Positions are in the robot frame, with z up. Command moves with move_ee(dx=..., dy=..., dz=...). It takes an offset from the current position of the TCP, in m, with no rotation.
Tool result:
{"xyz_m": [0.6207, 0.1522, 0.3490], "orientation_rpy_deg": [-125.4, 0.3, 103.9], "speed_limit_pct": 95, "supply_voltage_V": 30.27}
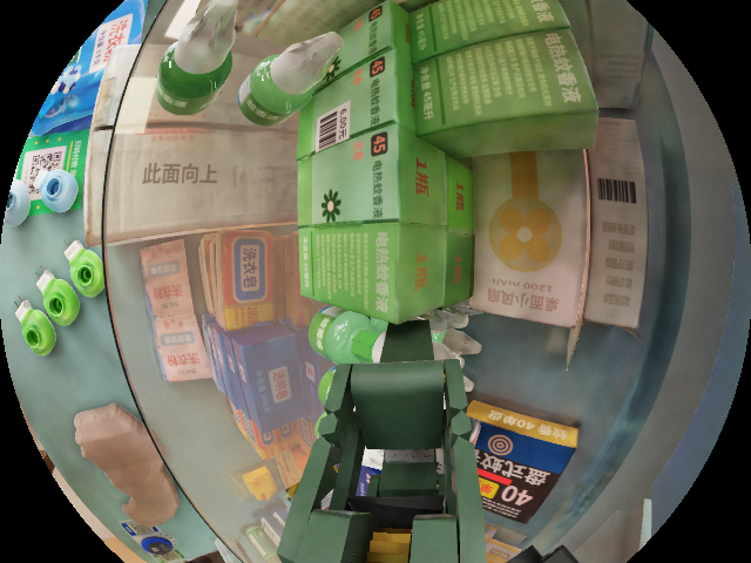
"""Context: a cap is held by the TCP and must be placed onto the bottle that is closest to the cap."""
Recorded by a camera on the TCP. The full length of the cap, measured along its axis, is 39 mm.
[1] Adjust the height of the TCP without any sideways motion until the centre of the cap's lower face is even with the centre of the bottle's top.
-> move_ee(dx=0.0000, dy=0.0000, dz=-0.0064)
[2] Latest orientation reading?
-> [-125.4, 0.3, 103.9]
